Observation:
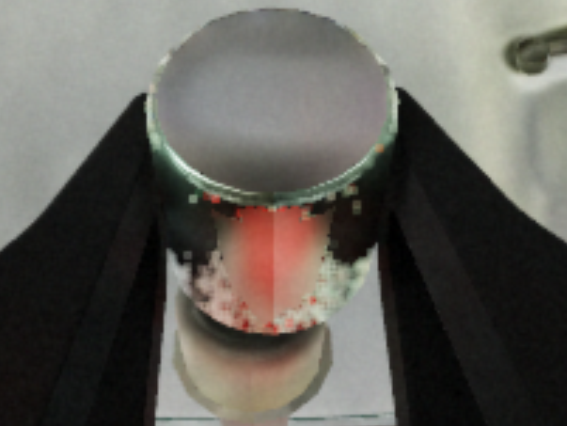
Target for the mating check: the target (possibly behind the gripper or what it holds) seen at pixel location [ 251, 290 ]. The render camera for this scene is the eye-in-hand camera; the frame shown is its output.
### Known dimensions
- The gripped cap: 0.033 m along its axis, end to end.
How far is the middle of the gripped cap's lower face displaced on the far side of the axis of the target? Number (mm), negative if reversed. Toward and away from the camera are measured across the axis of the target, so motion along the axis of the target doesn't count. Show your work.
Lower end at (271, 243), target at (251, 290)
Gap along the axis ≈ 5.2 mm
Pushed straight on, it lands at (271, 258)
Its miss has a component of 32.2 px to the far side
Scale that way ≈ 6.89 px/mm
Offset = 32.2 / 6.89 = 4.7 mm
=> 4.7

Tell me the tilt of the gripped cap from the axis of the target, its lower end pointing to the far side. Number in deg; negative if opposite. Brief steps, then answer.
If it were straight, the gripped cap would be seen about 23° from end-on
It's seen about 28° from end-on
Its rear end leans 28 - 23 = 5° to the far side, so its lower end points to the near side
=> -5
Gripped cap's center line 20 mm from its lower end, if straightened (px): (273, 172)
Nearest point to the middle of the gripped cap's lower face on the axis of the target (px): (250, 276)
